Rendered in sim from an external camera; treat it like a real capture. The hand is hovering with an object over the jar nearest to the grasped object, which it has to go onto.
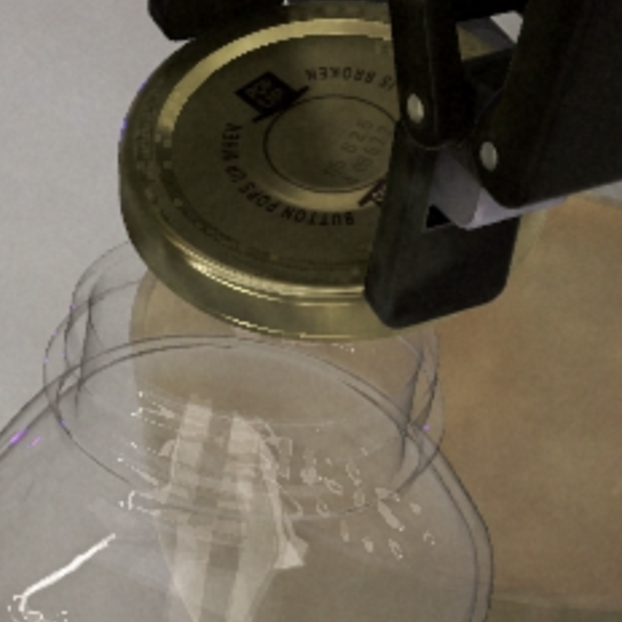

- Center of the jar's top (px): (257, 320)
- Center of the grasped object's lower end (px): (334, 187)
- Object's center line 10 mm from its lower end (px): (333, 141)
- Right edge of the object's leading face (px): (549, 205)
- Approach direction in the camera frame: [-0.13, 0.83, 0.54]
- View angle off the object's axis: 45°
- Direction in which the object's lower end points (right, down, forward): [0.05, 0.68, 0.73]
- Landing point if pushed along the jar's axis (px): (318, 271)

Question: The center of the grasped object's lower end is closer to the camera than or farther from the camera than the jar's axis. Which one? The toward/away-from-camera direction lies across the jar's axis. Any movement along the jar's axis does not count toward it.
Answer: Farther

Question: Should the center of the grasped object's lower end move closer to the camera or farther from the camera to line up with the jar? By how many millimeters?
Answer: 17.6 mm closer

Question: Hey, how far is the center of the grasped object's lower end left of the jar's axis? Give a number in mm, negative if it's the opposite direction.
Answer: -7.9

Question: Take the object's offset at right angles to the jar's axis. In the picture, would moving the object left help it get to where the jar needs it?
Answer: Yes

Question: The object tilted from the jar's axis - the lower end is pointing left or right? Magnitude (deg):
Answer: 8° right

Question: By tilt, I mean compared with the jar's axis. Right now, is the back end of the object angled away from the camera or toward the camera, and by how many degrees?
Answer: Toward the camera, 15 degrees

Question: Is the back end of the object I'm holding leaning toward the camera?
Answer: Yes.
